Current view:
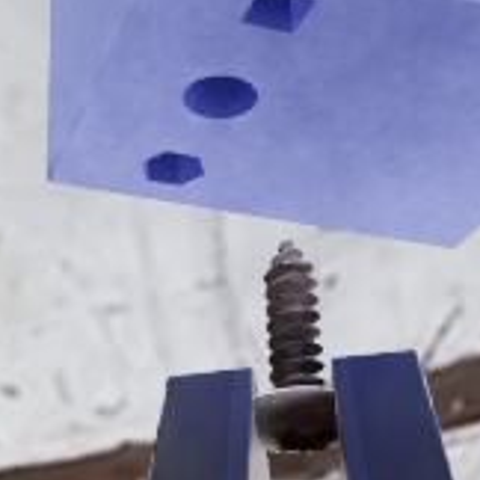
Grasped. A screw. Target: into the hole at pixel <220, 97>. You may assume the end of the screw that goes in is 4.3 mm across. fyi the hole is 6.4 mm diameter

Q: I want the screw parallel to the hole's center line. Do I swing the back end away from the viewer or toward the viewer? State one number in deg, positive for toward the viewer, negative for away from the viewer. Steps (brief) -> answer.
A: If it were straight, the screw would be seen about 63° from end-on
It's seen about 62° from end-on
Its back end leans 63 - 62 = 1° toward the viewer, so its leading end points away from the viewer
Answer: -1

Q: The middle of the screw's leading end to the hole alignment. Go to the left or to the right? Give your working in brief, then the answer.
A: Leading end at (286, 243), hole at (220, 97)
Gap along the axis ≈ 15.3 mm
Pushed straight in, it lands at (277, 82)
Its miss has a component of 57.8 px to the right
Scale that way ≈ 11.74 px/mm
Offset = 57.8 / 11.74 = 4.9 mm
Answer: left

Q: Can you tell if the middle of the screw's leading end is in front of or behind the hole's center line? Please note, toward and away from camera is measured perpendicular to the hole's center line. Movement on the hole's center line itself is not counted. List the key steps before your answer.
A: Leading end at (286, 243), hole at (220, 97)
Gap along the axis ≈ 15.3 mm
Pushed straight in, it lands at (277, 82)
Its miss has a component of 13.1 px toward the viewer
Scale that way ≈ 6.77 px/mm
Offset = 13.1 / 6.77 = 1.9 mm
Answer: in front
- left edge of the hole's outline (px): (182, 99)
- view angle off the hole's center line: 56 degrees
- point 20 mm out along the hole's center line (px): (228, 310)
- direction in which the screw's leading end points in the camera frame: [-0.06, -0.92, 0.38]
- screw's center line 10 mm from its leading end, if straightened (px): (293, 359)
